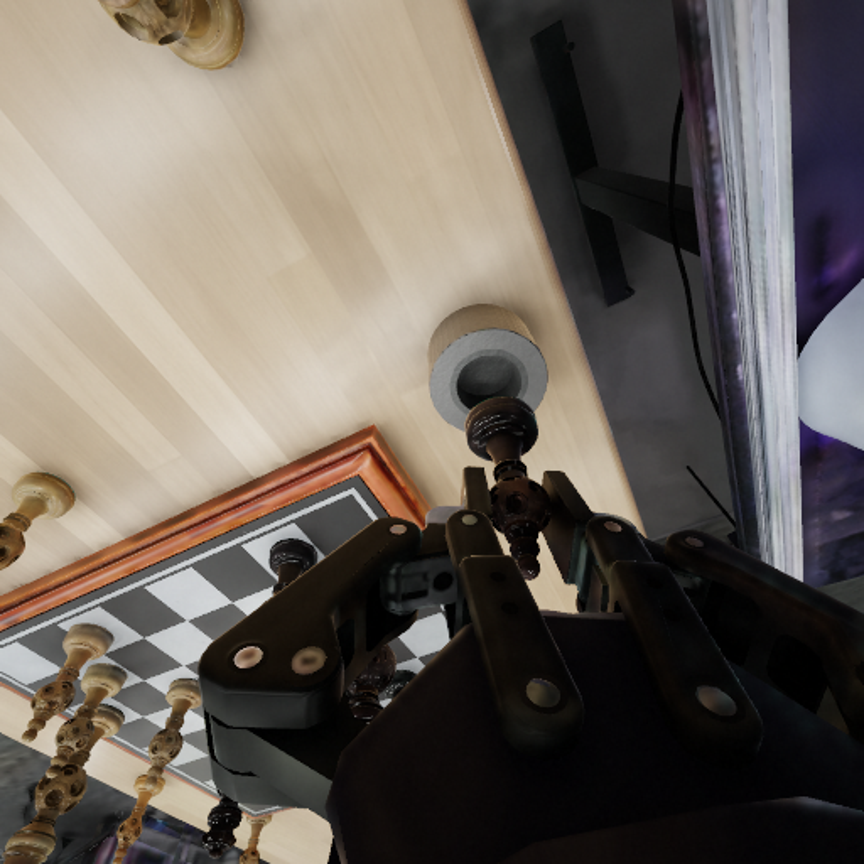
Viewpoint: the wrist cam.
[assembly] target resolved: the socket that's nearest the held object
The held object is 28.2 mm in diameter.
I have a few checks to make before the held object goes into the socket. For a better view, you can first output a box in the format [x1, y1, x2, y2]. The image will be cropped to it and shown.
[320, 210, 690, 580]
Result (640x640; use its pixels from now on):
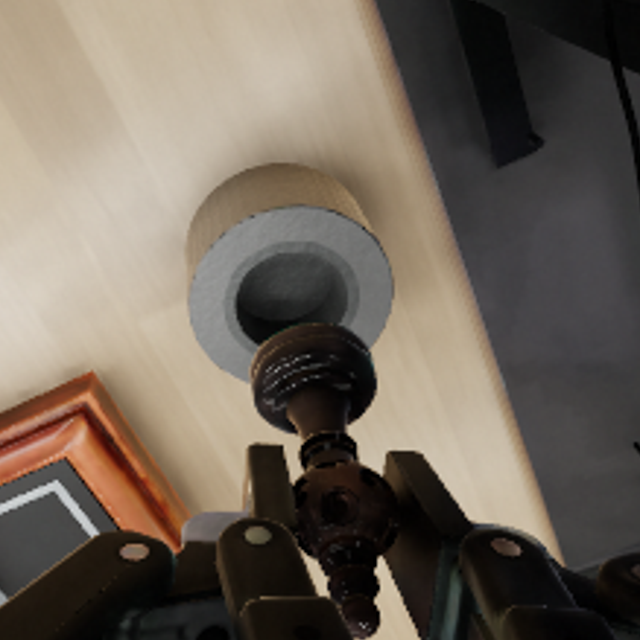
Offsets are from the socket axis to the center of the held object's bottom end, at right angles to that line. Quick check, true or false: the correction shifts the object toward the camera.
False
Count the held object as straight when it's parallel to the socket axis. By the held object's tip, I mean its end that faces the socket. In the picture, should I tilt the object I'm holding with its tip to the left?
Yes
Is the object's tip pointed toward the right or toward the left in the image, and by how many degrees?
Toward the right, 3°
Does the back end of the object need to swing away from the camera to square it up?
No
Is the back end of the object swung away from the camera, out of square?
Yes
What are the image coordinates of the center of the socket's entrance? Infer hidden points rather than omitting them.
(291, 303)
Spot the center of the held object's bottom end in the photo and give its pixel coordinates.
(309, 367)
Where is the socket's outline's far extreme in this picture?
(304, 350)
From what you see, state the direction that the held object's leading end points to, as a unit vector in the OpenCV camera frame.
[-0.03, -0.67, 0.74]
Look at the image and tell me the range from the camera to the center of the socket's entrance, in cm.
22.3 cm
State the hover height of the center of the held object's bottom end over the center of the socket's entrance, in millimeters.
36.2 mm
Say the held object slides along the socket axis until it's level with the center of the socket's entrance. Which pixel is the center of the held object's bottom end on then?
(289, 297)
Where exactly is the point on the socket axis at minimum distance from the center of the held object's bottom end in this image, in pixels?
(312, 374)
